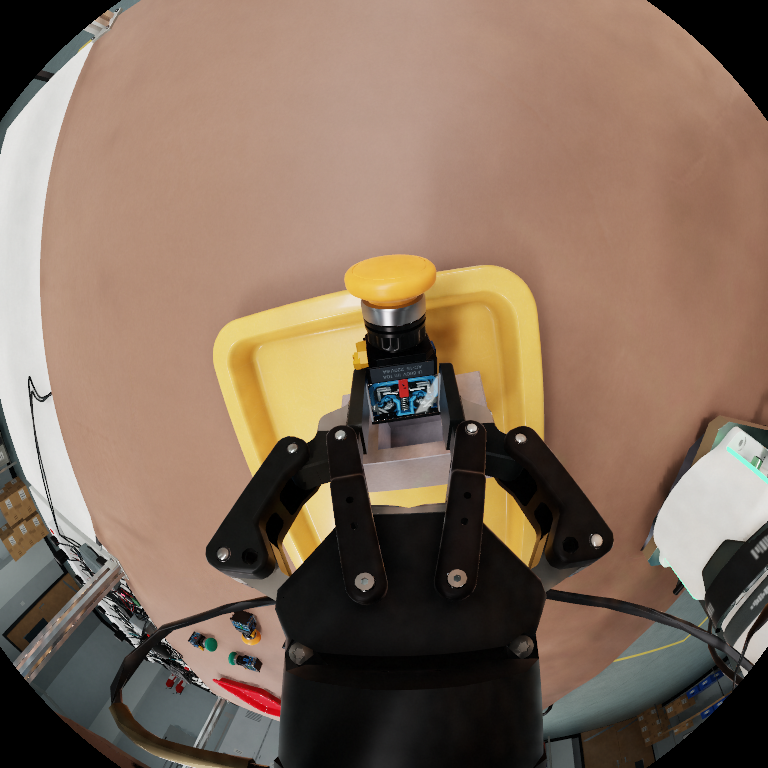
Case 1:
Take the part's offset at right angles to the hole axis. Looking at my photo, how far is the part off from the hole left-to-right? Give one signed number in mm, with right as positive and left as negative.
+1.7 mm
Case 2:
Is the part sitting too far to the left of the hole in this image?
No
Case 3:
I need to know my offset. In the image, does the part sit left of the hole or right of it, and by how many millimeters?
Right of it, 1.7 mm
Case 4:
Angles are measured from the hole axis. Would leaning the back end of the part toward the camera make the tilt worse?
No
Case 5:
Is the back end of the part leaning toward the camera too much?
No
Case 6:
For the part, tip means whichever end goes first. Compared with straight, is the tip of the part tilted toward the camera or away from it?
The tip is tilted 8° toward the camera.
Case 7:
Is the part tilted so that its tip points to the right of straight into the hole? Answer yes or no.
no
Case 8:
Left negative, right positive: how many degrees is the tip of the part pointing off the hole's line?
-13°
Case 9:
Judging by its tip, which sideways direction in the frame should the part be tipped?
Right
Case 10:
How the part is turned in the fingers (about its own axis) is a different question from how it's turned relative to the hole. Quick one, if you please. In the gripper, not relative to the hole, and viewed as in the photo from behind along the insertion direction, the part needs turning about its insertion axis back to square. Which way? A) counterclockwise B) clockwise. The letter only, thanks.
B
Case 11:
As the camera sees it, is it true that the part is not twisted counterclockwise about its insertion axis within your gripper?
No
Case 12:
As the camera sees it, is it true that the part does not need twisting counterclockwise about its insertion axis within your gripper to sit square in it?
Yes
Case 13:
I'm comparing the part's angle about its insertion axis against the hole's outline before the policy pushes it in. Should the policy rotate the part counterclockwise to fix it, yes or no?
No.
